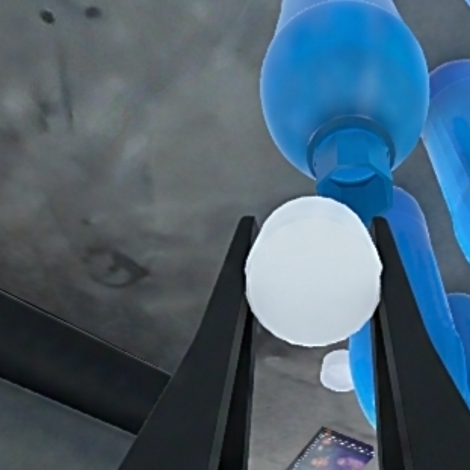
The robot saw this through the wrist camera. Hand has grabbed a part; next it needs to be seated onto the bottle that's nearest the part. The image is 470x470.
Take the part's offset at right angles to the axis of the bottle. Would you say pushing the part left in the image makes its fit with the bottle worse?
Yes

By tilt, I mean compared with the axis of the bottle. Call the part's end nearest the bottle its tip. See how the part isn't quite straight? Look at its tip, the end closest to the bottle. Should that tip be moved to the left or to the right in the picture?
Right

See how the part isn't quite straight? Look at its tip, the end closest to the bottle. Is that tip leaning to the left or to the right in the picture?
Left

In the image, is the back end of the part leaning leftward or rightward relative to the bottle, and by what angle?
Rightward, 2.2°

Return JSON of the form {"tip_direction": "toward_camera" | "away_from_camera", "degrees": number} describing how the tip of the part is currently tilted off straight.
{"tip_direction": "away_from_camera", "degrees": 25.9}

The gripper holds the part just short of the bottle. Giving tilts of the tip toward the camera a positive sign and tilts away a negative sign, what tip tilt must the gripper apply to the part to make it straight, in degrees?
+25.9°

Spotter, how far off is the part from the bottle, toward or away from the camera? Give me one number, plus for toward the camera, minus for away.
+1.0 mm
